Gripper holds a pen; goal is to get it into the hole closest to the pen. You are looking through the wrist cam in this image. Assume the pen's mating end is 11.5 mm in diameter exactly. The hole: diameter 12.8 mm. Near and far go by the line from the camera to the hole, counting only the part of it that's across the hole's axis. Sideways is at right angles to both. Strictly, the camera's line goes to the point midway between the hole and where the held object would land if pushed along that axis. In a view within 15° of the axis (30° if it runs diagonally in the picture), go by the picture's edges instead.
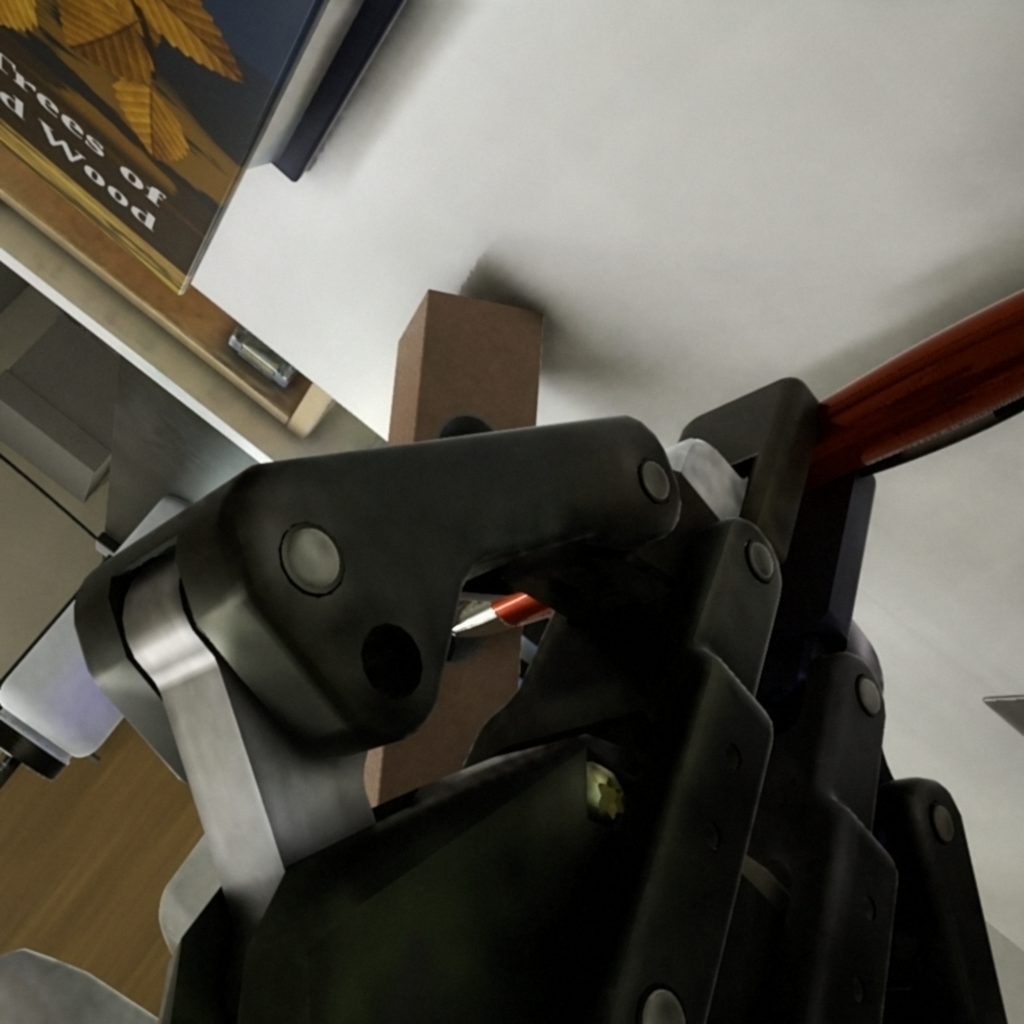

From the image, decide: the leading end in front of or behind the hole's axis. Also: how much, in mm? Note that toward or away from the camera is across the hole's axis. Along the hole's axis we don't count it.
in front, 0.6 mm

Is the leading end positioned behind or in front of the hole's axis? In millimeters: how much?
in front, 0.6 mm

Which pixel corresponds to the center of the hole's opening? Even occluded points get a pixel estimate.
[452, 629]

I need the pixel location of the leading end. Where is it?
[454, 627]

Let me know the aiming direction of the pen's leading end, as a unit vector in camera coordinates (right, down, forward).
[-0.68, 0.40, 0.61]

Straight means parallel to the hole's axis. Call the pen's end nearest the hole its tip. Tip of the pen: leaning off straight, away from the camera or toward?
Toward

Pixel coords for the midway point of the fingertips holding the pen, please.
[779, 451]
